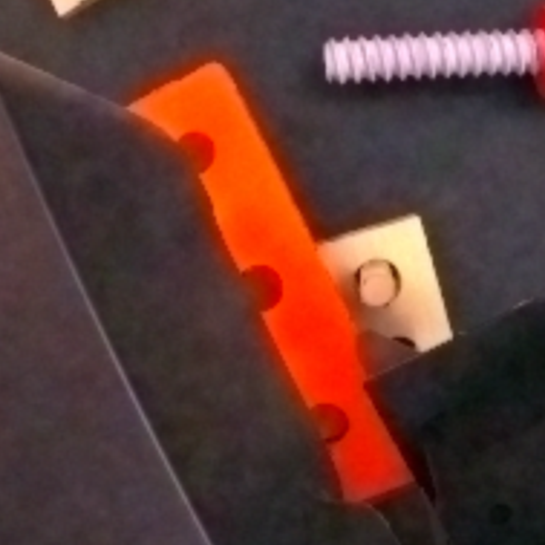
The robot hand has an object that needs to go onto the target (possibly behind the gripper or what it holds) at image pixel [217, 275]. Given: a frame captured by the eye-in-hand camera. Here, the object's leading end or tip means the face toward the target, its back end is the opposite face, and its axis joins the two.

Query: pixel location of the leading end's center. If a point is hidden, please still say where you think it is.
[267, 290]
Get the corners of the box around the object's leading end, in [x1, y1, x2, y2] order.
[122, 64, 422, 515]
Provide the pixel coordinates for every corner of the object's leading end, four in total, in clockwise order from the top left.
[122, 123], [225, 64], [422, 468], [308, 515]
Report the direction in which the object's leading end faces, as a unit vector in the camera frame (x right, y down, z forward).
[0.25, 0.01, 0.97]
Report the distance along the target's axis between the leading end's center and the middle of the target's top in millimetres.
Unclear from nearly end-on: probably 14 to 34 mm. A side view would help.
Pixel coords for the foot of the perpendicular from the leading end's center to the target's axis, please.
[196, 288]
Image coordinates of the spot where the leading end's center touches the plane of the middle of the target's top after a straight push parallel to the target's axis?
[280, 277]
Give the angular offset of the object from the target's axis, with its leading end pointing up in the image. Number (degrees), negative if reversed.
-5.8
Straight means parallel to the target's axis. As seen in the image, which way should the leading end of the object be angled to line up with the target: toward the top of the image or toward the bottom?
top
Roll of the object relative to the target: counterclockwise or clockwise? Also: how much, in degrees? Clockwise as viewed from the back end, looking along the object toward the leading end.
Counterclockwise, 2.4 deg
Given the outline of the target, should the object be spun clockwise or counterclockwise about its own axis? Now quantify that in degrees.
Clockwise, 2.4 deg
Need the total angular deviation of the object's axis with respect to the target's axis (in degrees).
7.3 deg
